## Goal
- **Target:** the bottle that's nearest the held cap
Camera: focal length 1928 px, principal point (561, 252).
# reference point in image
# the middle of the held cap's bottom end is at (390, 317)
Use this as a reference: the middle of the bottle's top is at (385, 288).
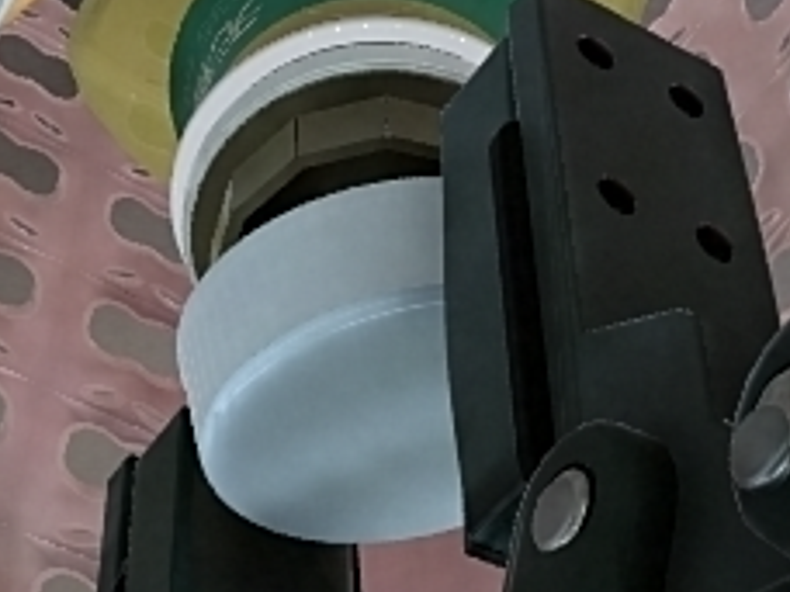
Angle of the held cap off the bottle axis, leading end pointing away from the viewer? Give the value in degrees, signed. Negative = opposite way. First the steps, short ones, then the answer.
If it were straight, the held cap would be seen about 35° from end-on
It's seen about 54° from end-on
Its rear end leans 54 - 35 = 19° away from the viewer, so its leading end points toward the viewer
Answer: -19
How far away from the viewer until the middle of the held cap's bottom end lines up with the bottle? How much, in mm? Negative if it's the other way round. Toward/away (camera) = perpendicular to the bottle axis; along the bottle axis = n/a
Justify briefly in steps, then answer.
Leading end at (390, 317), bottle at (385, 288)
Gap along the axis ≈ 8.8 mm
Pushed straight on, it lands at (385, 265)
Its miss has a component of 23.4 px toward the viewer
Scale that way ≈ 8.68 px/mm
Offset = 23.4 / 8.68 = 2.7 mm
Answer: 2.7
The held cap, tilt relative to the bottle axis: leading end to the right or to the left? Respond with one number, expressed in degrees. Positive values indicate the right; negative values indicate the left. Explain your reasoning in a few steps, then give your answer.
Leading end at (390, 317)
10 mm back along its center line: (412, 406)
If it were straight, that would be at (396, 383)
The difference has a component of 13.4 px to the right
At about 11.41 px/mm, that's 13.4 / 11.41 = 1.2 mm
Its rear end leans asin(1.2 / 10) = 7° that way, so its leading end points to the left
Answer: -7
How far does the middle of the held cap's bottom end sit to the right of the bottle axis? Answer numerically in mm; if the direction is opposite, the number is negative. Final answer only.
0.2
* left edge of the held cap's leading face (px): (178, 358)
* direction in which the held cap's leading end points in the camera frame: [-0.25, -0.76, 0.60]
